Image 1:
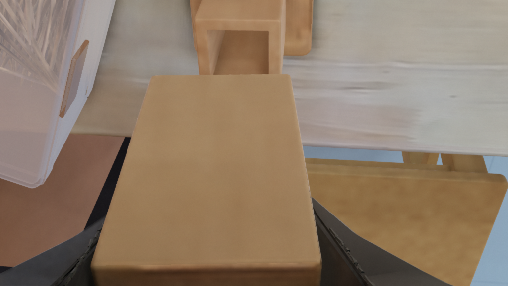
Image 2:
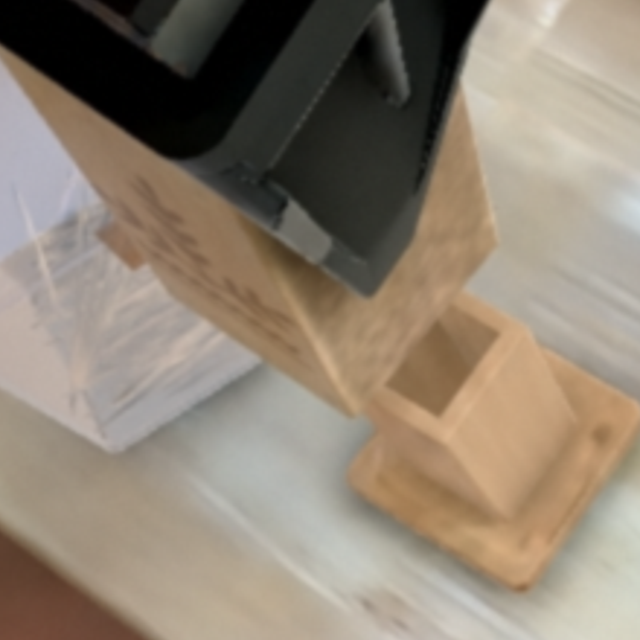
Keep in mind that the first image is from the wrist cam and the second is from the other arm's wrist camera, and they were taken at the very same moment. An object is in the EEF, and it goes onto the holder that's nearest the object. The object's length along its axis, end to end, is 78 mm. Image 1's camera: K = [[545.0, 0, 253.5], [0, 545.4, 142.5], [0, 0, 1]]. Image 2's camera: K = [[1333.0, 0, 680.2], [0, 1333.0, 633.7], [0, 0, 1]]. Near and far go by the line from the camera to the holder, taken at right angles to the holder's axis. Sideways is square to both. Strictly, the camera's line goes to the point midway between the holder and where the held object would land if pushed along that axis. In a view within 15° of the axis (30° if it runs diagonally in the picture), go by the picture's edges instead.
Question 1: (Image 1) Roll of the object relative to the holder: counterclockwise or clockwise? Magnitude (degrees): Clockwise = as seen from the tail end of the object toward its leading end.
1° clockwise
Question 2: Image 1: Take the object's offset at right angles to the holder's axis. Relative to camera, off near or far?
Far
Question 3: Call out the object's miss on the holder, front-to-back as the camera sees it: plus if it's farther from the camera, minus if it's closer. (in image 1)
+5.0 mm
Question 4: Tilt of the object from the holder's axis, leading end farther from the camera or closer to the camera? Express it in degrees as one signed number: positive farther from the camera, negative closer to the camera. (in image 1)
+6
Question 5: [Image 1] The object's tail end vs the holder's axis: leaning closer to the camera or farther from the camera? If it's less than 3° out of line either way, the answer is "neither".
Closer
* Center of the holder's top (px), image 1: [238, 57]
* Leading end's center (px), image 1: [223, 134]
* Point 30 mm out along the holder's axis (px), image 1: [229, 102]
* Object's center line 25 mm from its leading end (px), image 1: [221, 181]
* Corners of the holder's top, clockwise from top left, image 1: [193, 18], [281, 19], [280, 93], [200, 91]
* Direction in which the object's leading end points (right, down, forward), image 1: [-0.02, -0.54, 0.84]
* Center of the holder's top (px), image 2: [426, 349]
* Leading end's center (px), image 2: [335, 268]
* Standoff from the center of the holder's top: 41.2 mm
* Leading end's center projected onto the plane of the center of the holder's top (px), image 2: [410, 367]
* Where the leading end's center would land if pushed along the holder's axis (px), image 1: [237, 69]
